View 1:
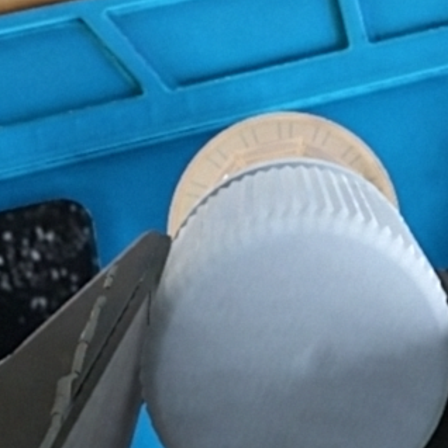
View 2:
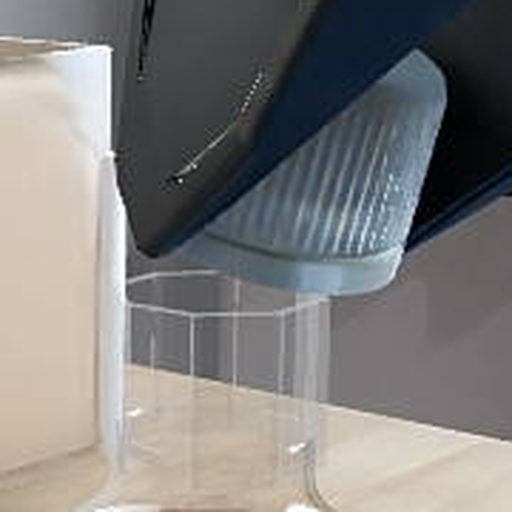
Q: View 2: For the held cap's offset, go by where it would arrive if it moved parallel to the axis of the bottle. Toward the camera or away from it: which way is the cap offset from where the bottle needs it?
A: Toward

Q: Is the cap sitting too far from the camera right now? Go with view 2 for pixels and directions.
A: No

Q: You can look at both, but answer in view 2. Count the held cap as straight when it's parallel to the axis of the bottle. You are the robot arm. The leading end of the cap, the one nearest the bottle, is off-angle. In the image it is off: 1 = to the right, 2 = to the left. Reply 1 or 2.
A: 2

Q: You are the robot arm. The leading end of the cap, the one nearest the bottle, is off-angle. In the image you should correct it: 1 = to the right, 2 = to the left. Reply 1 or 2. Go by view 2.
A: 1

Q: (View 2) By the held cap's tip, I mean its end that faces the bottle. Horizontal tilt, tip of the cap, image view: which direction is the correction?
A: Right

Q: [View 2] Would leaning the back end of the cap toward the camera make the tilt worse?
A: Yes

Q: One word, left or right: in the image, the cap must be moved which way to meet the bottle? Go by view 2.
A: left

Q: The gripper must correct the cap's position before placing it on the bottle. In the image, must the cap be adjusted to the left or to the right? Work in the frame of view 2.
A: To the left
